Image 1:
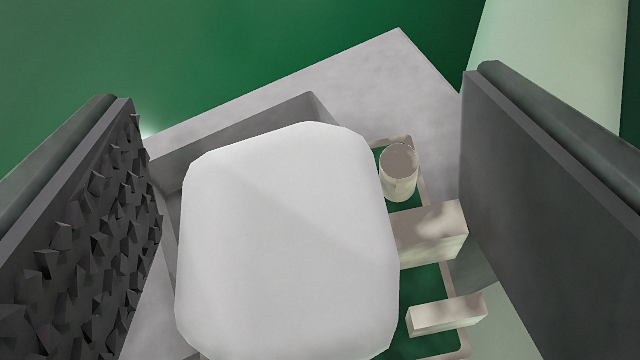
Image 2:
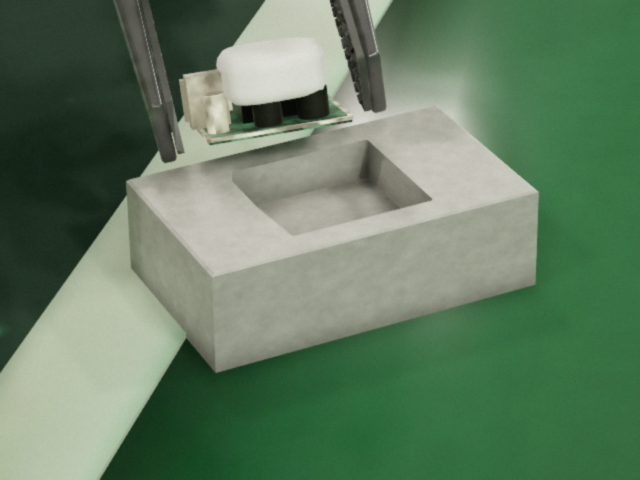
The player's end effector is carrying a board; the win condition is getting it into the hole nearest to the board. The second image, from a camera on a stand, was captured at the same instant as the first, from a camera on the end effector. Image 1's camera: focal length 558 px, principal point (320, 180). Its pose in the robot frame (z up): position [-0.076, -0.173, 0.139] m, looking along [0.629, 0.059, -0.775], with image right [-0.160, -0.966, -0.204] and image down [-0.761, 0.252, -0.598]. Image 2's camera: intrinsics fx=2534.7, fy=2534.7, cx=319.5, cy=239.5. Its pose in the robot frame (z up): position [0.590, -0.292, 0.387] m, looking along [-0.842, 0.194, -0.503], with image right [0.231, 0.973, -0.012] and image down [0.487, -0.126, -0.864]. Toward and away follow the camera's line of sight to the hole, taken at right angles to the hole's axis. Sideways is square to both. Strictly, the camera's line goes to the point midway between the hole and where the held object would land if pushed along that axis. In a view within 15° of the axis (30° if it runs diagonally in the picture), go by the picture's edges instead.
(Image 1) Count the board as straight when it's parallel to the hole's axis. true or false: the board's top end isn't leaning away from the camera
true
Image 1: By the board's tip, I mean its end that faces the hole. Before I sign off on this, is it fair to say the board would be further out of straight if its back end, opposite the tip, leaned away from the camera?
No
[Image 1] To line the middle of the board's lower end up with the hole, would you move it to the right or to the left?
Left
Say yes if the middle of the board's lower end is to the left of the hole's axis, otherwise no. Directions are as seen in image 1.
No
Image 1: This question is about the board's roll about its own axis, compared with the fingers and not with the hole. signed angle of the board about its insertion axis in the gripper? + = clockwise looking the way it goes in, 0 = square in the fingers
-6°
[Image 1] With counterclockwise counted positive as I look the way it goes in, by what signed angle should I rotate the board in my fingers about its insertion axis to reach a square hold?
-6°
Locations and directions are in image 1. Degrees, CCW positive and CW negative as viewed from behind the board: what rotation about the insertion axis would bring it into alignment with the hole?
14°
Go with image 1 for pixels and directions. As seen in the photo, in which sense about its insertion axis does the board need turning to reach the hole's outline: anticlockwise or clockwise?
anticlockwise
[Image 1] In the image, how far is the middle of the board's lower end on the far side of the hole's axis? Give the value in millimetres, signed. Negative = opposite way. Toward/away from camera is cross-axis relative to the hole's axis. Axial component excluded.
-28.5
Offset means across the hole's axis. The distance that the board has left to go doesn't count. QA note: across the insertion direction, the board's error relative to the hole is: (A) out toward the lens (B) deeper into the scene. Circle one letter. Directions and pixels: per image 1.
A
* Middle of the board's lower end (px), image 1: (320, 263)
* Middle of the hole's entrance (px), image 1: (256, 185)
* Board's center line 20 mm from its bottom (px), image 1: (306, 230)
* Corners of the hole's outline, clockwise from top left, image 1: (140, 165), (317, 86), (394, 208), (178, 310)
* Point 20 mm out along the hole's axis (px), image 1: (223, 119)
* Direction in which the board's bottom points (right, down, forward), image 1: [0.10, 0.36, 0.93]
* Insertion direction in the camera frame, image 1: [0.20, 0.60, 0.78]
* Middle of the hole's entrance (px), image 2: (328, 186)
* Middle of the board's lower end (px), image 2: (267, 122)
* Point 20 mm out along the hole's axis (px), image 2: (327, 122)
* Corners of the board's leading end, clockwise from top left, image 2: (183, 123), (327, 99), (354, 121), (202, 146)
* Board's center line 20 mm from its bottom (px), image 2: (257, 52)
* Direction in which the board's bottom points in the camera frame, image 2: [0.13, 0.96, 0.24]
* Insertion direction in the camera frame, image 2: [0.01, 0.86, 0.50]
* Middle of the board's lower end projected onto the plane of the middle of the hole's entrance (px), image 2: (267, 147)
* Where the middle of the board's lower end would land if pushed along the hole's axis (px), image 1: (330, 285)
